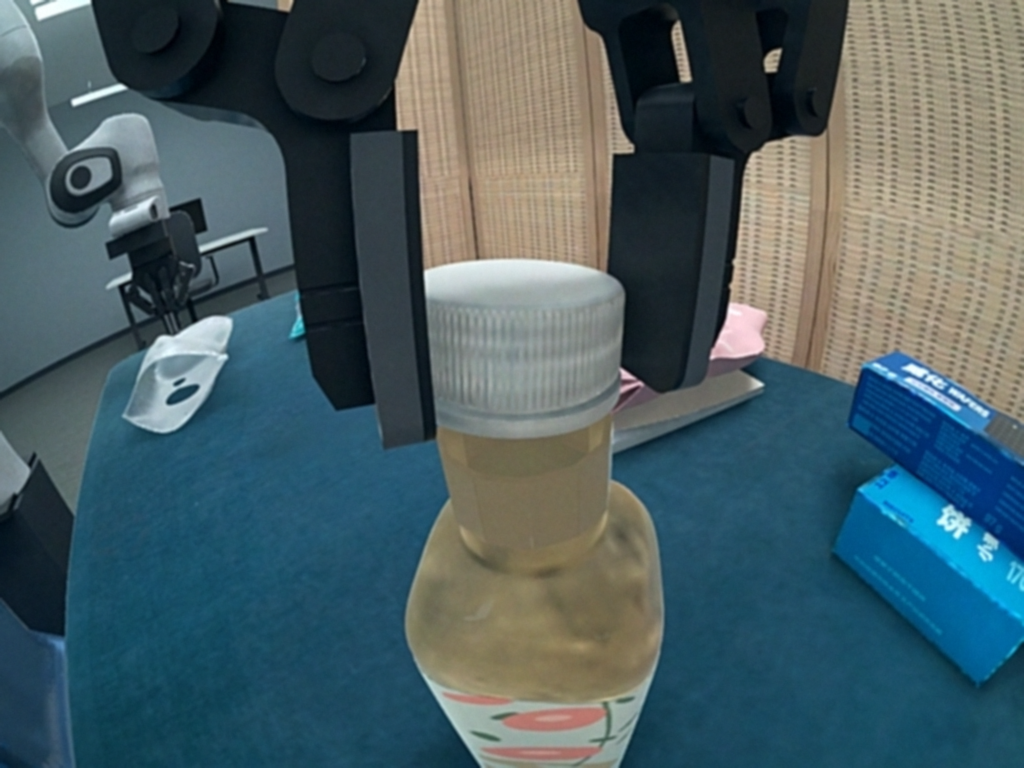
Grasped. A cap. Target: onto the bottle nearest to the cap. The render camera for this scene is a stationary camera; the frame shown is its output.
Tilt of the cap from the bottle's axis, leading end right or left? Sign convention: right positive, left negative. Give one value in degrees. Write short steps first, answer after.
Leading end at (513, 381)
10 mm back along its center line: (513, 327)
If it were straight, that would be at (507, 328)
The difference has a component of 5.9 px right
At about 5.96 px/mm, that's 5.9 / 5.96 = 1.0 mm
Its tail end leans asin(1.0 / 10) = 6° that way, so its leading end points left
So: -6

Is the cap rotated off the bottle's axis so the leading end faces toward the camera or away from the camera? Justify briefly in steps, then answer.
If it were straight, the cap would be seen about 62° from end-on
It's seen about 64° from end-on
Its tail end leans 64 - 62 = 2° away from the camera, so its leading end points toward the camera
So: Toward

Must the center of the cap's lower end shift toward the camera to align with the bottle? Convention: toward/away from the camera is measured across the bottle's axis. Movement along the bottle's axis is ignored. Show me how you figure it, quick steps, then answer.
Leading end at (513, 381), bottle at (523, 424)
Gap along the axis ≈ 7.5 mm
Pushed straight on, it lands at (516, 416)
Its miss has a component of 8.7 px away from the camera
Scale that way ≈ 2.97 px/mm
Offset = 8.7 / 2.97 = 2.9 mm
So: Yes
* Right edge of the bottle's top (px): (612, 415)
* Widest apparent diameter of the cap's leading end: 213 px
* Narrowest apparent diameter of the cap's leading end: 96 px
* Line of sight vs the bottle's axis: 57°
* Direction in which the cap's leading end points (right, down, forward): [0.00, 0.90, 0.44]
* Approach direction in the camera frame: [0.09, 0.88, 0.47]
